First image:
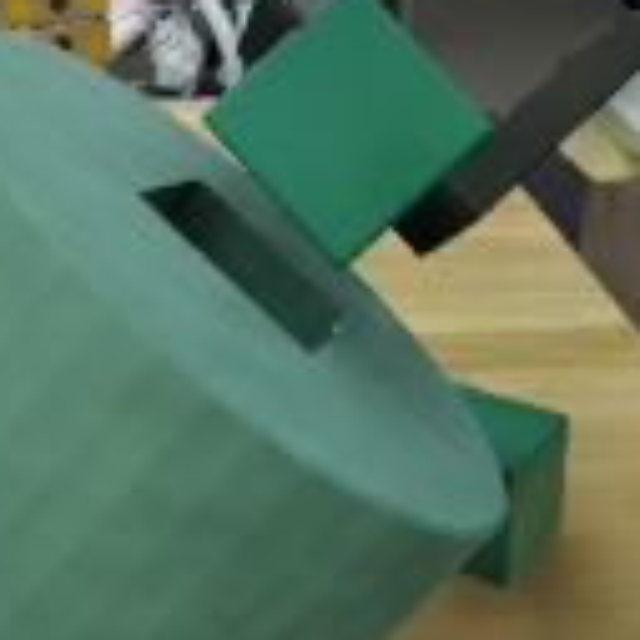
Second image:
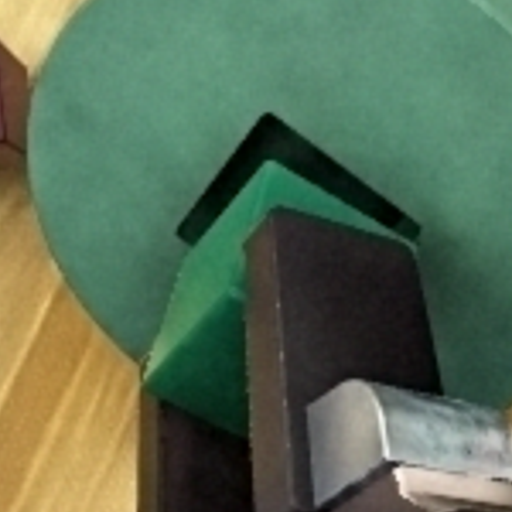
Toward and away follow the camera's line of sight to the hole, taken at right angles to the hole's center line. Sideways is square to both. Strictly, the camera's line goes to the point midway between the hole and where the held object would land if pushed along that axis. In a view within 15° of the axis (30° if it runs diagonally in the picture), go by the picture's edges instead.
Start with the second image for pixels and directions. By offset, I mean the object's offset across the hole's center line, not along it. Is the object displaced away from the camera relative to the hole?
No
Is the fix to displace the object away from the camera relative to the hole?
Yes
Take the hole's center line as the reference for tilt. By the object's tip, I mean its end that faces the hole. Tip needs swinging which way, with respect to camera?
Away from the camera.
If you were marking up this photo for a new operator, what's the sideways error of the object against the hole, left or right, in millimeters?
Right, 2 mm
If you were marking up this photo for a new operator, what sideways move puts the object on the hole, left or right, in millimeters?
Left, 2 mm
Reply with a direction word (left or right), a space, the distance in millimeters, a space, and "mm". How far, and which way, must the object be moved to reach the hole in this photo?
left 2 mm
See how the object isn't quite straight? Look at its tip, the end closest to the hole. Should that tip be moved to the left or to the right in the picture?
Right
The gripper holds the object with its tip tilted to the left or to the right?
The tip is tilted to the left.
